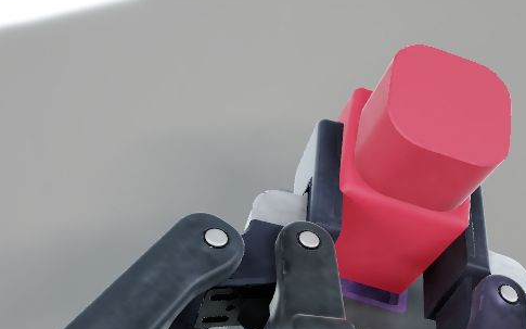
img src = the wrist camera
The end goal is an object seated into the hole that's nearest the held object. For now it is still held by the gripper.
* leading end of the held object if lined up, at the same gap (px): (352, 230)
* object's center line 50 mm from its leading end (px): (436, 123)
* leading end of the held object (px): (354, 229)
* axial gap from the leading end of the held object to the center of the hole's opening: 8.3 mm
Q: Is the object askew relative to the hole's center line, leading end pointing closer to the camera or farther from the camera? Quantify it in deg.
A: farther, 24°
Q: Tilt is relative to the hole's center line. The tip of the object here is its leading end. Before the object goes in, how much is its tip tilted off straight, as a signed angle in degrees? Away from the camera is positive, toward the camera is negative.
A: +24°
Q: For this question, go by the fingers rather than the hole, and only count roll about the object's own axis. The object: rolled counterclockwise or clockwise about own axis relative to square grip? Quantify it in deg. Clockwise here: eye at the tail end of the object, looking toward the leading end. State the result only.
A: clockwise, 1°
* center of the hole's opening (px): (345, 254)
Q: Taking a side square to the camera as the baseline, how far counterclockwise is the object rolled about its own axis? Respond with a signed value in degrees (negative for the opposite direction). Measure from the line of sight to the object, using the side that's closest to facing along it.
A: 25
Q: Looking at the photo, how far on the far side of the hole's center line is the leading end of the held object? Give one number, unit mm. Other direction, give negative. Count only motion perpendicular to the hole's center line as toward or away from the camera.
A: 0.6
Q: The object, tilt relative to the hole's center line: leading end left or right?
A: left
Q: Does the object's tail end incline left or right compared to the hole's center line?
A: right
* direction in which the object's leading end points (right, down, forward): [-0.29, 0.44, 0.85]
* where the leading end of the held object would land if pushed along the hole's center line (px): (346, 253)
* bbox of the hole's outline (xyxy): [276, 207, 404, 306]
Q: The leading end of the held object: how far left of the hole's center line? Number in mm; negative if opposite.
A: -0.4
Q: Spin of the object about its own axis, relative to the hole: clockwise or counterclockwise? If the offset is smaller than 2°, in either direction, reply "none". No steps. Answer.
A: counterclockwise
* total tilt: 26°
